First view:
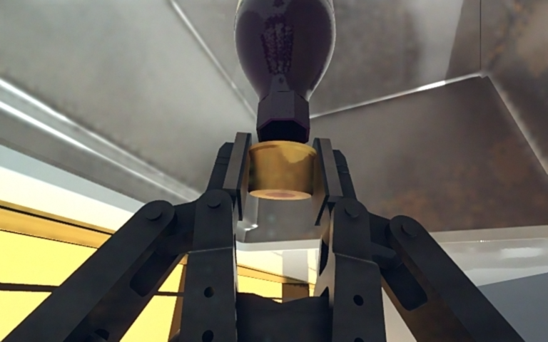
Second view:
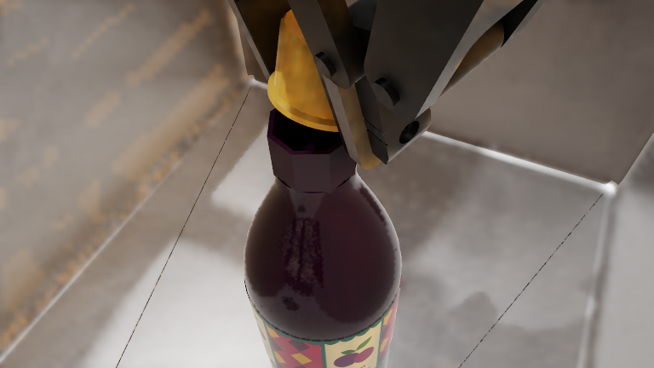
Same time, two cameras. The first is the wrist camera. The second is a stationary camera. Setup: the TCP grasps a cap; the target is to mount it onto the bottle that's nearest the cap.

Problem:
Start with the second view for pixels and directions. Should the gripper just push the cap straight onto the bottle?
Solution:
No. Swing the cap's tail end 12 degrees left and 8 degrees closer to the camera, pivoting on its leading end. Shift the cap 4.9 mm left and 3.4 mm closer to the camera. Then push it straight on.
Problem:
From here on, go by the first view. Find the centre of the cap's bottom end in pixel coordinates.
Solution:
(282, 153)
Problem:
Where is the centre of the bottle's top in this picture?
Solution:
(283, 135)
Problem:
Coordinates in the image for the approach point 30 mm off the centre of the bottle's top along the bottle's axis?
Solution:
(282, 194)
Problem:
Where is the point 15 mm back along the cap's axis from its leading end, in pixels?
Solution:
(280, 184)
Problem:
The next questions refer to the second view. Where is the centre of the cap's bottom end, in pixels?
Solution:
(327, 95)
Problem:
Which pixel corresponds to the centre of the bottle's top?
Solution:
(311, 122)
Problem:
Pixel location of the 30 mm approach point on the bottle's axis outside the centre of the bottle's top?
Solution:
(304, 27)
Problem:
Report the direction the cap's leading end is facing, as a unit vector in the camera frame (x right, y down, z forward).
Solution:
[-0.16, 0.74, 0.66]
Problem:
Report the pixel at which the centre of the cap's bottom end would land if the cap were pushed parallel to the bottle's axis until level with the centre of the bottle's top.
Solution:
(328, 113)
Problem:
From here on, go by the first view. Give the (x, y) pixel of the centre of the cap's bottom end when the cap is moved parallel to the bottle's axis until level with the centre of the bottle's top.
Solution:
(282, 143)
